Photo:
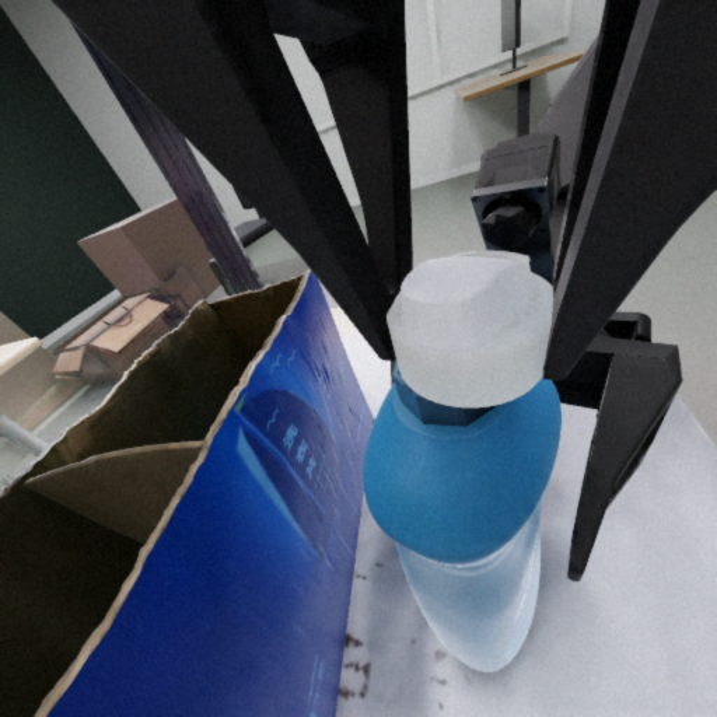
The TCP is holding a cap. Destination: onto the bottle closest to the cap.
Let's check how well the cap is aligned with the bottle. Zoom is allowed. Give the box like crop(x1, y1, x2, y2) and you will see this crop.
crop(330, 90, 670, 430)
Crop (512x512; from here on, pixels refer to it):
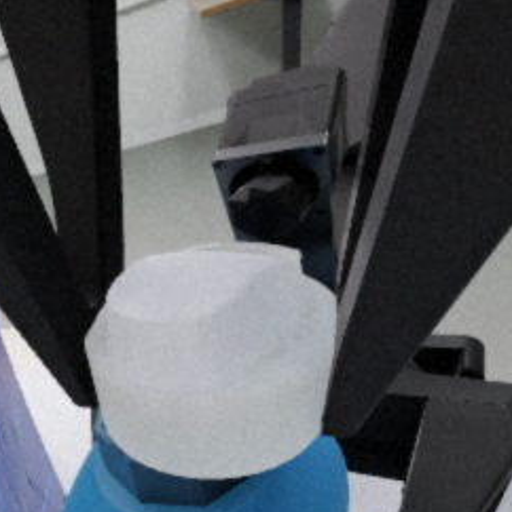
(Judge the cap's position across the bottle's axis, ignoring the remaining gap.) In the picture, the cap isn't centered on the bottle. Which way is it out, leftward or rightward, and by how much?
Rightward, 5.4 mm
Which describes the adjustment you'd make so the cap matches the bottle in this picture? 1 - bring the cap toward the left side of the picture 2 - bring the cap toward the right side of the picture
1
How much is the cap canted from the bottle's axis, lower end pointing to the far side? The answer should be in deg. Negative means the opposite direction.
+0.7
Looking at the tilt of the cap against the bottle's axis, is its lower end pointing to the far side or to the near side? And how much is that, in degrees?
Far side, 0.7°
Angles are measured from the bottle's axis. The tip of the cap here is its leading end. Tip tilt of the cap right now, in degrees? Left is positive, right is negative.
+3.6°
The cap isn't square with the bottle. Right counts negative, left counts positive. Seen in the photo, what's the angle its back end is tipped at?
-3.6°
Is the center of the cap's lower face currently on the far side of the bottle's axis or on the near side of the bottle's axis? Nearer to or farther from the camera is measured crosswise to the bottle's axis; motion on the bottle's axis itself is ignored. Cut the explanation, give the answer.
Near side
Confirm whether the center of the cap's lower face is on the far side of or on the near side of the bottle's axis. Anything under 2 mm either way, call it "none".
Near side
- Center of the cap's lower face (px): (206, 397)
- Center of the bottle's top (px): (171, 406)
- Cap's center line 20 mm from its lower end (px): (202, 277)
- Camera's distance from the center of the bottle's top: 8.2 cm
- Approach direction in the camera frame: [0.30, 0.74, 0.60]
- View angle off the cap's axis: 48.8°
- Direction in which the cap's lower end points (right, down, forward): [0.24, 0.74, 0.63]
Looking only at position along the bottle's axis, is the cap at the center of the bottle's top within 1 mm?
No
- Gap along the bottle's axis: 4.2 mm
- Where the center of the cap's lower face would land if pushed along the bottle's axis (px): (208, 417)
